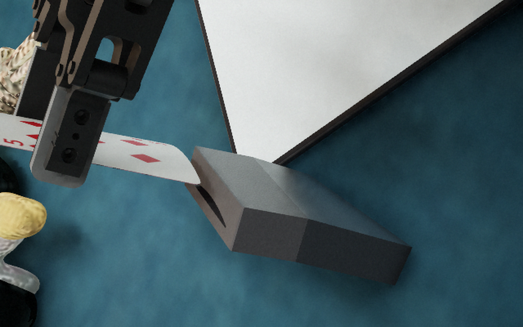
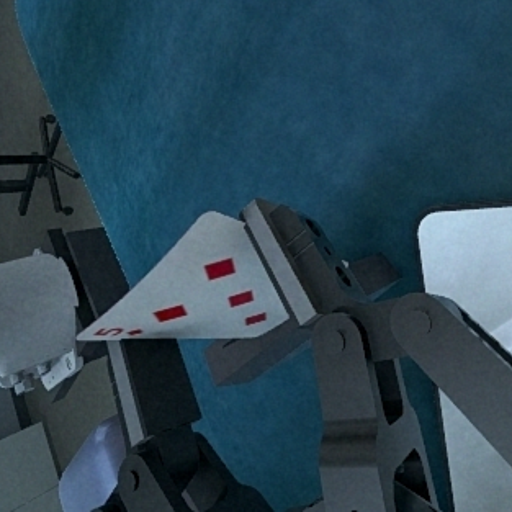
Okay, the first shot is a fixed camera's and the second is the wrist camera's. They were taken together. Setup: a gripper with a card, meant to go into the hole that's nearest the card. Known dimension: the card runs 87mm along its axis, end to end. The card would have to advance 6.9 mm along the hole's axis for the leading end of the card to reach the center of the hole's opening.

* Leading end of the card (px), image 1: (186, 161)
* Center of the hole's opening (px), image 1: (209, 200)
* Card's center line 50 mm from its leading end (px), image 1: (74, 139)
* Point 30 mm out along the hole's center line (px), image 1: (141, 187)
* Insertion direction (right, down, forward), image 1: [0.92, 0.18, 0.35]
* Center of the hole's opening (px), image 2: (265, 317)
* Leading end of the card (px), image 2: (302, 304)
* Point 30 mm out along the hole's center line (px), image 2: (224, 313)
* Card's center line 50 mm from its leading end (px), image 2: (227, 293)
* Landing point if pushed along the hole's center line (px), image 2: (310, 305)
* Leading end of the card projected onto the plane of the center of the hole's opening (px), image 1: (201, 164)
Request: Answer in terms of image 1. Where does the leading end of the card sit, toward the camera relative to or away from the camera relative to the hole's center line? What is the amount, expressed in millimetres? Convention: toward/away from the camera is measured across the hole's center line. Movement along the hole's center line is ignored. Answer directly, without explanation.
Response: Away, 19.3 mm
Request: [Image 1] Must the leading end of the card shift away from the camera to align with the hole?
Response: No
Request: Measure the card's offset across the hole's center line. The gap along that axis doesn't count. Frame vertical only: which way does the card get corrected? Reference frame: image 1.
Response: Toward the bottom
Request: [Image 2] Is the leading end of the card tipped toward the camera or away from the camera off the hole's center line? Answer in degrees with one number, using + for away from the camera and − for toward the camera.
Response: 0
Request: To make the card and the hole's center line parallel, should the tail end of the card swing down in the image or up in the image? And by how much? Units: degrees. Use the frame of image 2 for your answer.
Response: 0°
